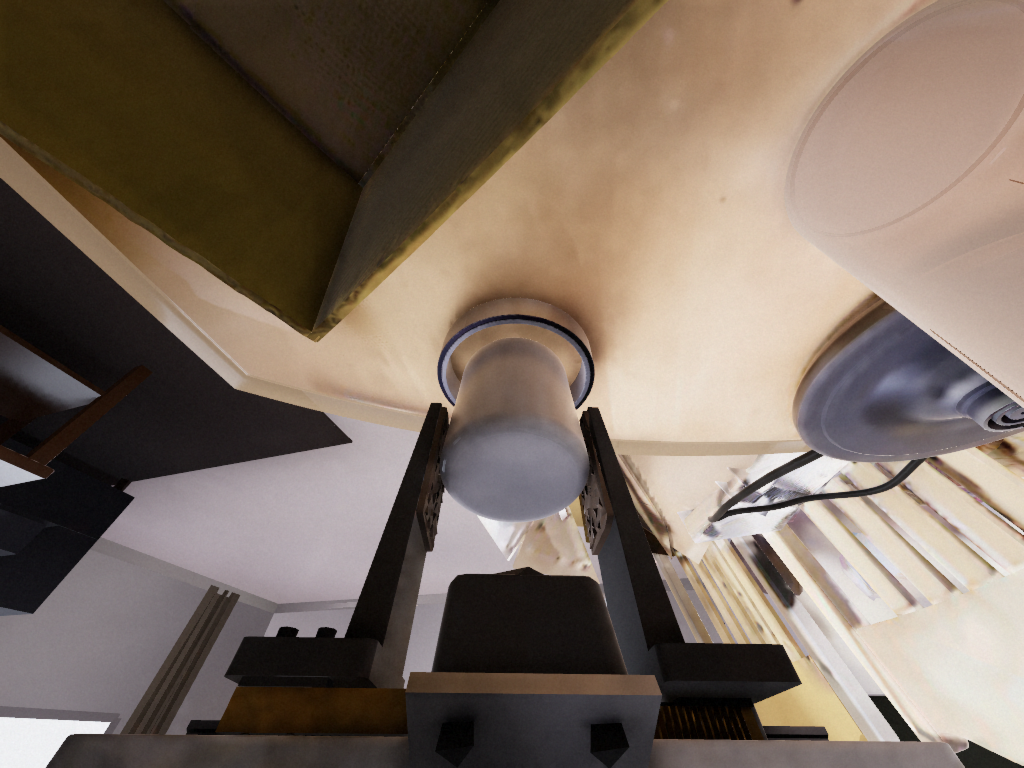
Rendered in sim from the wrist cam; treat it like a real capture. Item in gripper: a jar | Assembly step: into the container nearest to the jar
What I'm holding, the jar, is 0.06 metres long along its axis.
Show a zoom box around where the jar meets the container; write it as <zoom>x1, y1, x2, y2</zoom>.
<zoom>360, 230, 660, 530</zoom>
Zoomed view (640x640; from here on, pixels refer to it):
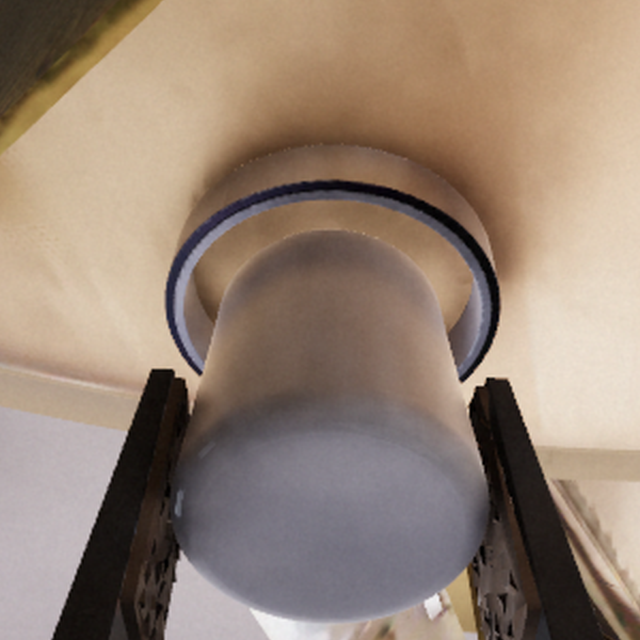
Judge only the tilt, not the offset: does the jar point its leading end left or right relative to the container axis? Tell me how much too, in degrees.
1 degree left
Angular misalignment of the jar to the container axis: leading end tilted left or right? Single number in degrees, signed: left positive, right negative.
1
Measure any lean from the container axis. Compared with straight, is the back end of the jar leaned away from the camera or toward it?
Toward the camera
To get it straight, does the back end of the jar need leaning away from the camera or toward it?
Away from the camera
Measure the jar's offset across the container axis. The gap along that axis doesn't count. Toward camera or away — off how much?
6.0 mm toward the camera.
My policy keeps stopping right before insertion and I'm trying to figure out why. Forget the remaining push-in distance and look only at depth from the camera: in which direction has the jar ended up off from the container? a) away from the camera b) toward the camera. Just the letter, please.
b
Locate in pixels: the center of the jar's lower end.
[329, 327]
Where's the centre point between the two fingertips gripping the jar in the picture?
[328, 426]
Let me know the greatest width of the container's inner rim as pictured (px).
295
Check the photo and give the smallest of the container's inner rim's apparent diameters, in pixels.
216
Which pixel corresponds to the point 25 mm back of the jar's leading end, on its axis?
[329, 395]
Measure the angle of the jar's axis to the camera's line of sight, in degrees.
33
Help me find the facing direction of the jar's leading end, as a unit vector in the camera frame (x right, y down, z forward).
[0.01, -0.55, 0.84]
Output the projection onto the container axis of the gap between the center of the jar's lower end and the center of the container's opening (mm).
7.3
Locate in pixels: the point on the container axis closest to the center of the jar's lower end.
[331, 345]
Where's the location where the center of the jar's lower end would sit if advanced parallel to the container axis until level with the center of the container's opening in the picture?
[330, 305]
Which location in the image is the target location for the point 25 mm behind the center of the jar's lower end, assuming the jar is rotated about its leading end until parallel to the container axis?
[327, 412]
